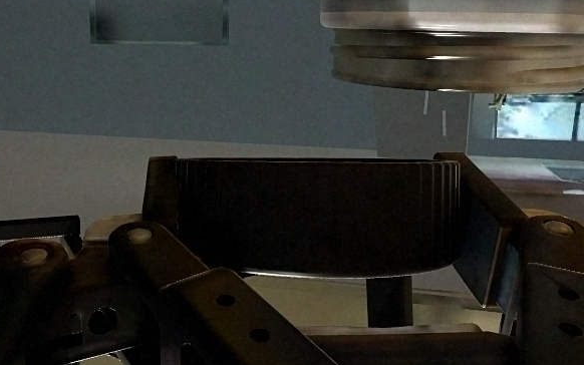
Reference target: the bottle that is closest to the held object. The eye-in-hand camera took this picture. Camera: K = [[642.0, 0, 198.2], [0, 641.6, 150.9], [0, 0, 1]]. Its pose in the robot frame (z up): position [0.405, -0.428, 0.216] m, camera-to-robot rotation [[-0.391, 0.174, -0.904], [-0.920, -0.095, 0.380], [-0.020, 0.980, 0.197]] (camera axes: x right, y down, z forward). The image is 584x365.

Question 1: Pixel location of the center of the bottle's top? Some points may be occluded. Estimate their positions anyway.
(449,81)
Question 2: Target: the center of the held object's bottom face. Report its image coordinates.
(311,159)
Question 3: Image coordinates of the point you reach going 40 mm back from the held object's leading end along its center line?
(310,321)
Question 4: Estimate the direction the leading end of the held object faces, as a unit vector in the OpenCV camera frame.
[0.01, -1.00, -0.01]
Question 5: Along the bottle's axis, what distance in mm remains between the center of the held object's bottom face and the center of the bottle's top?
19.2 mm
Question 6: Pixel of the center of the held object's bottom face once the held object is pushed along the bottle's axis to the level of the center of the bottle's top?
(315,80)
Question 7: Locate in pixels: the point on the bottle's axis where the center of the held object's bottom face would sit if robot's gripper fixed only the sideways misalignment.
(442,157)
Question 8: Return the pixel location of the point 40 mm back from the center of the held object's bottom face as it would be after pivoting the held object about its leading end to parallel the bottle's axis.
(302,310)
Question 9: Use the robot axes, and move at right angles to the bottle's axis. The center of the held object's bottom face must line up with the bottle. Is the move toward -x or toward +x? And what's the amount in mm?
Can't tell exactly from this view: probably between 29.0 mm -x and 16.0 mm -x. A closer look or another angle would help.
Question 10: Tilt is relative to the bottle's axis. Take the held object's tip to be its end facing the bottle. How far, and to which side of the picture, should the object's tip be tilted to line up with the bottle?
4° to the right
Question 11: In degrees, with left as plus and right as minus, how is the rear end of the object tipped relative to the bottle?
-4°
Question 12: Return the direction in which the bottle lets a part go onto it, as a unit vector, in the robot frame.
[0.00, 0.00, -1.00]
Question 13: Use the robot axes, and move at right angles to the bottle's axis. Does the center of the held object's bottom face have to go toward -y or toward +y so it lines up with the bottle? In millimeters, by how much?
-y, 29.3 mm
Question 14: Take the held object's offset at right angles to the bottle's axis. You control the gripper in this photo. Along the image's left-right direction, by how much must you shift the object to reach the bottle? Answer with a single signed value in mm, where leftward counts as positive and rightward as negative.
-31.3 mm
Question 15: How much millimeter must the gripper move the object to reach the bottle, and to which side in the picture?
31.3 mm to the right
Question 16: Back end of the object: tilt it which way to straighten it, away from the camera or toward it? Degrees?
Away from the camera, 10°
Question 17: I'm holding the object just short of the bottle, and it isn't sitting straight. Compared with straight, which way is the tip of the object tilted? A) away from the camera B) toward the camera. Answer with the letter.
A
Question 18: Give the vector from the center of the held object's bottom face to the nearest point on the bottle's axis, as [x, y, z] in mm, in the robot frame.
[-18.8, -29.3, 0.0]
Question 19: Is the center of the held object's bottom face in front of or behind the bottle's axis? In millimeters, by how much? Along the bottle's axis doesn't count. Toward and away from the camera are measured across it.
In front, 15.1 mm
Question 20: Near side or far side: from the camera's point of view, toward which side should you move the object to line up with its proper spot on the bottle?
Far side
